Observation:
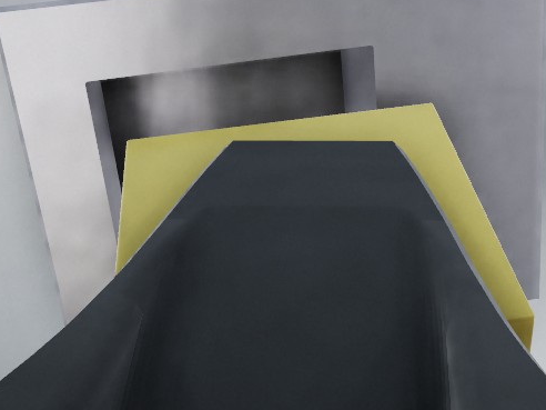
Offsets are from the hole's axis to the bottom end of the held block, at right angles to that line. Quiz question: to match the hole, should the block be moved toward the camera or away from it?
Toward it

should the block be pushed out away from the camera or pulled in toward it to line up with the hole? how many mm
pulled in toward the camera, 4.3 mm

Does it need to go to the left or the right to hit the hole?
left

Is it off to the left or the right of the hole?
right

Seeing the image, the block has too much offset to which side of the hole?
The right

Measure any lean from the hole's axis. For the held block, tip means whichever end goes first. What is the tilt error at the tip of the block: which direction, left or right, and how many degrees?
Right, 7°

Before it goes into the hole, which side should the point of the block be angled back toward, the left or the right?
It should be angled back toward the left.

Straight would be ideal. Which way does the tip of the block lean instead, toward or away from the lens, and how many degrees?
Toward the lens, 11°
